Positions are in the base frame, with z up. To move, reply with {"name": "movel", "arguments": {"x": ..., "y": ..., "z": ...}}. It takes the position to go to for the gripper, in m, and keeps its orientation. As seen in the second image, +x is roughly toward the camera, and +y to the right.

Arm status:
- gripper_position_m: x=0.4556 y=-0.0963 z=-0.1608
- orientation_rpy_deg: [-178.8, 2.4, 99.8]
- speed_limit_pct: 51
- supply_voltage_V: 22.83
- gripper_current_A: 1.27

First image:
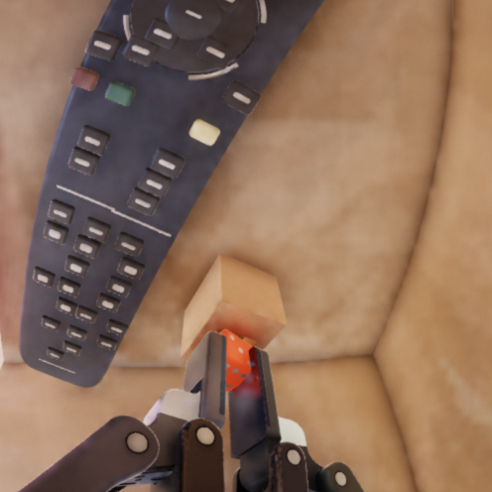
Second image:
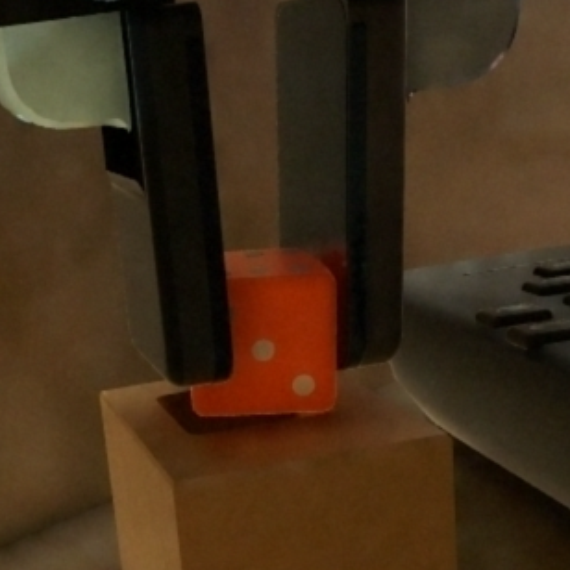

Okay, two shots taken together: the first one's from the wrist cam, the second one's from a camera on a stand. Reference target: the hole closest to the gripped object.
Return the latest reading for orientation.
[-178.8, 2.4, 99.8]
